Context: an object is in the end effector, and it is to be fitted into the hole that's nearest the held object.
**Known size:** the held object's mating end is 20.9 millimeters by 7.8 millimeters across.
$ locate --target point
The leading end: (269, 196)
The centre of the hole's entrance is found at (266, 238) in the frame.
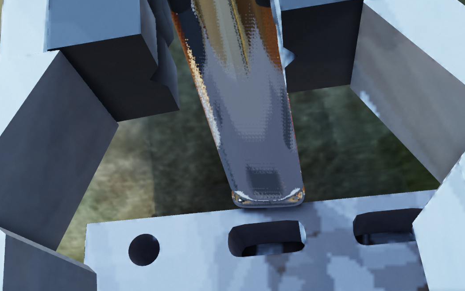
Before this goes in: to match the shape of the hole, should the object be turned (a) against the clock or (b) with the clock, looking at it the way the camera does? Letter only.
a

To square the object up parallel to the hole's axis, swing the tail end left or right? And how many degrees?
Left, 0.8°

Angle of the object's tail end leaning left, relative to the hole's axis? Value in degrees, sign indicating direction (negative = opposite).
-0.8

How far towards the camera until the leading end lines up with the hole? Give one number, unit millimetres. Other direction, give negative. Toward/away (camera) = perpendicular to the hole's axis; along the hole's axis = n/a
10.8

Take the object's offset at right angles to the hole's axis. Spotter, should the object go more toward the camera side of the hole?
Yes

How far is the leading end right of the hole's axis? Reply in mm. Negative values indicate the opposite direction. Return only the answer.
4.8

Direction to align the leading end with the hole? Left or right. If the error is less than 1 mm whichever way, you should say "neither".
Left
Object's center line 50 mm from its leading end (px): (251, 124)
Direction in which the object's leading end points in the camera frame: [0.09, 0.43, 0.90]
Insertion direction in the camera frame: [0.10, 0.42, 0.90]

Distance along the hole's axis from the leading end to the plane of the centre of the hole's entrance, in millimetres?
Hard to tell when looking along the axis: about 0 to 7 mm. A look from the side would help.
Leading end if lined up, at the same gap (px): (266, 236)
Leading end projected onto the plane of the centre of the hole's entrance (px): (270, 198)
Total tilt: 0.8°
